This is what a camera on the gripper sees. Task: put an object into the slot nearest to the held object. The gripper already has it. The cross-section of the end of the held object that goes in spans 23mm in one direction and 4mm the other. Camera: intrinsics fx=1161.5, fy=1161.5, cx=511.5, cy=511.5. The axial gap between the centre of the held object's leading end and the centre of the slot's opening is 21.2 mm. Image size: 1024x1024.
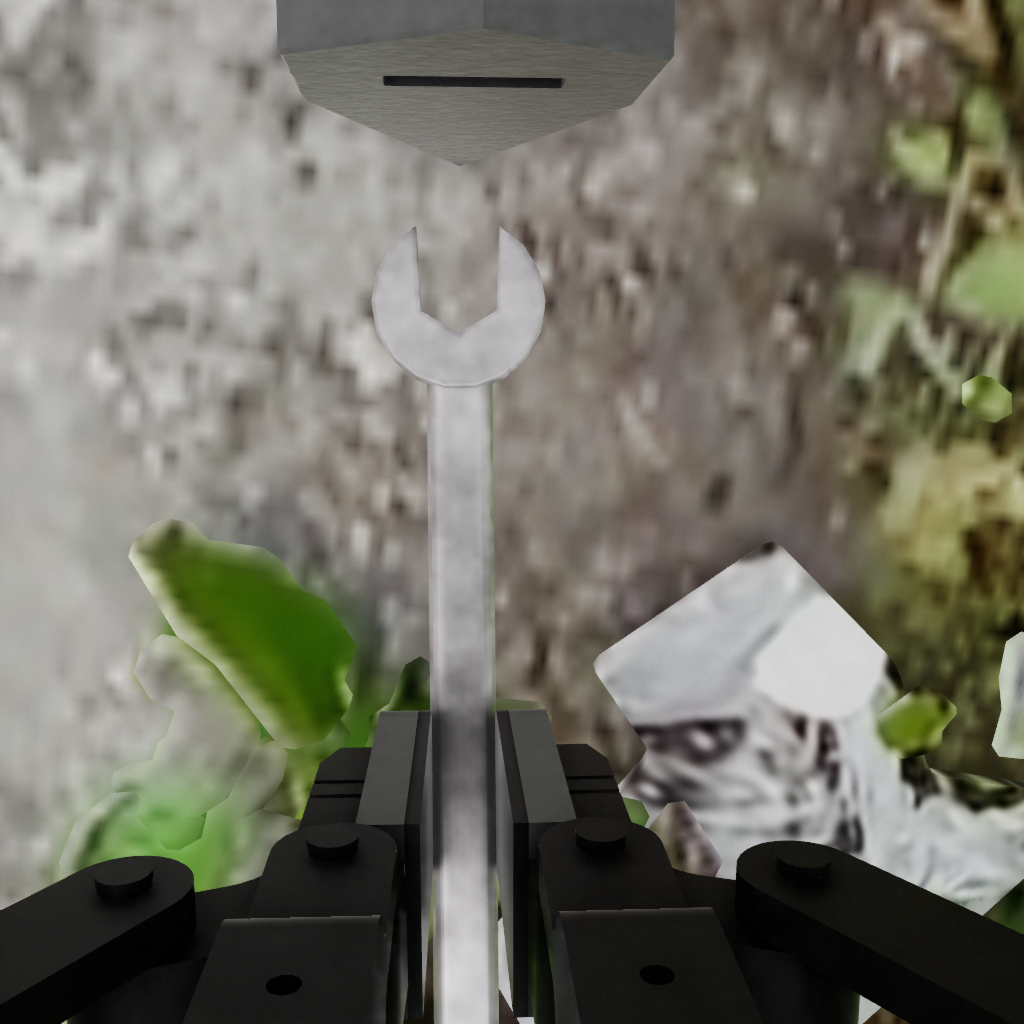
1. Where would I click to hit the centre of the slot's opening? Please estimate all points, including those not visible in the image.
[474, 82]

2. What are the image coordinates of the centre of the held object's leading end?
[458, 228]

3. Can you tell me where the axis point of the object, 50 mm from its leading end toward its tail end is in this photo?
[461, 603]

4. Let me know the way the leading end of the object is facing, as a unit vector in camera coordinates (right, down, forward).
[-0.01, -1.00, -0.02]

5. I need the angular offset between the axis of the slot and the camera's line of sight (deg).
78°

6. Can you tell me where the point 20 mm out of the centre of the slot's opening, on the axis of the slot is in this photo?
[474, 227]

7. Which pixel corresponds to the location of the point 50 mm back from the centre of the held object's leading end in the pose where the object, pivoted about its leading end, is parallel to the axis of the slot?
[460, 595]

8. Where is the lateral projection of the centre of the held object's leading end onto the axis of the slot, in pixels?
[474, 236]

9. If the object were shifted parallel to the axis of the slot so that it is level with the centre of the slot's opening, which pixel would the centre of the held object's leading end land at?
[456, 61]

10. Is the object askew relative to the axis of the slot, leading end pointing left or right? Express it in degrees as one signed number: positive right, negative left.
0

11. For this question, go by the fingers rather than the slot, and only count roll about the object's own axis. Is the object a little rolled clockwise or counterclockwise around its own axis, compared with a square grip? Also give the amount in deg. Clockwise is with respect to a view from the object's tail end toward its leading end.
0°

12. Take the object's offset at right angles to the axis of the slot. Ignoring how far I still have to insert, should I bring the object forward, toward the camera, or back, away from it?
I should bring it back.

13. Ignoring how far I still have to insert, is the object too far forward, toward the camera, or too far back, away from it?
It's too far forward.

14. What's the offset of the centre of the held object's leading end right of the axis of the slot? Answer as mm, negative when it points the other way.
-2.3

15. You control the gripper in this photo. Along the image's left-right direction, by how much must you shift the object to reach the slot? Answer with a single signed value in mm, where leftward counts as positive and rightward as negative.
-2.3 mm

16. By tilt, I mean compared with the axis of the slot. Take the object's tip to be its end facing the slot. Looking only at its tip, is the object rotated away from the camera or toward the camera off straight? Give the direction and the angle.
Away from the camera, 7°

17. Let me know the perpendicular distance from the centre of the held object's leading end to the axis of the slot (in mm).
12.4 mm
